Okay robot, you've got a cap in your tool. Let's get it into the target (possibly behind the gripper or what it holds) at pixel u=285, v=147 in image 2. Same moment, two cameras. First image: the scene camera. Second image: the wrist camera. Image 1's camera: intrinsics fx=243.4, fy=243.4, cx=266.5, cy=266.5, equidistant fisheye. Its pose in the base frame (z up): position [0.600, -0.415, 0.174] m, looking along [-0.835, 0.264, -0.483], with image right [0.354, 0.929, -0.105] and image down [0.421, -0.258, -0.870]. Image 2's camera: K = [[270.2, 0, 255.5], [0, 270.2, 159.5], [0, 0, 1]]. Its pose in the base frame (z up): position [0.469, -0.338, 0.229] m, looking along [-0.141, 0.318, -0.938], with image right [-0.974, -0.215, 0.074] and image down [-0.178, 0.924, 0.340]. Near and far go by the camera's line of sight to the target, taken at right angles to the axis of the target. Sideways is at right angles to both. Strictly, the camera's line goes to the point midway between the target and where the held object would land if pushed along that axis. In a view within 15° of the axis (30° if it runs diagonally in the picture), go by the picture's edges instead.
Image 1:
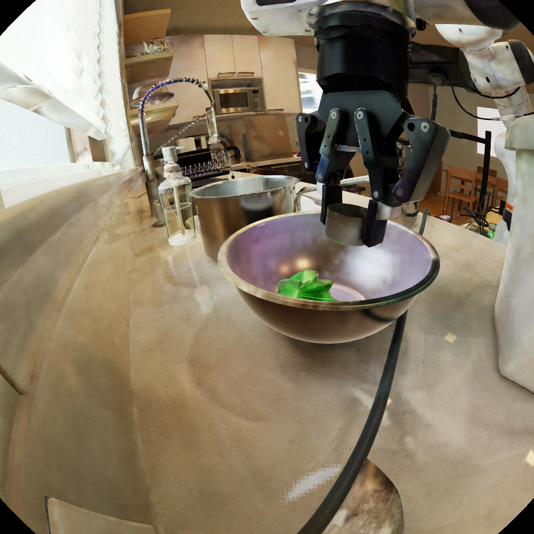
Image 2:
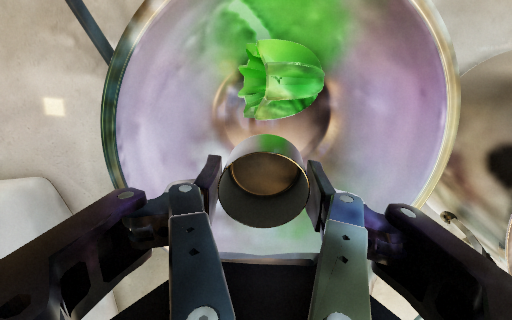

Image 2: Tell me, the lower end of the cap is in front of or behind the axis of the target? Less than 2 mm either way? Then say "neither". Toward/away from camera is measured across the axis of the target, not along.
Behind

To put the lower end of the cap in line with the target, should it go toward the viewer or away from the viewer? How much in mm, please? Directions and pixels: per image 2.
4.2 mm toward

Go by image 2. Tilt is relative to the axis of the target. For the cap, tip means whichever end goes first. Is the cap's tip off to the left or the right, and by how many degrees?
The right, 7°

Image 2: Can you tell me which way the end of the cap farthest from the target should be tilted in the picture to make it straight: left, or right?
Right

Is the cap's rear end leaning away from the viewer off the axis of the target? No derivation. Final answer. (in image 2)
Yes

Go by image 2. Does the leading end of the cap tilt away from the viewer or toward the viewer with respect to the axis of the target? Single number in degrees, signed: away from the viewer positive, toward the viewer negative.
-3
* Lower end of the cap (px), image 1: (346, 237)
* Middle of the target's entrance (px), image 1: (329, 241)
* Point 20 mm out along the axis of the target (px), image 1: (329, 220)
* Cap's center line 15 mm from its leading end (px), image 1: (349, 221)
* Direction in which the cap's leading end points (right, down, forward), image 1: [-0.03, 0.86, 0.50]
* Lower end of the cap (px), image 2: (264, 167)
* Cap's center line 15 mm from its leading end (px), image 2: (265, 181)
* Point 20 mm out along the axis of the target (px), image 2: (292, 159)
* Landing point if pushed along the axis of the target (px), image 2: (263, 163)
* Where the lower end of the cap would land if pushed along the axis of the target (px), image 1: (346, 242)

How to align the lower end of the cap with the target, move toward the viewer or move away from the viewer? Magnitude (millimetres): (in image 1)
0.6 mm away
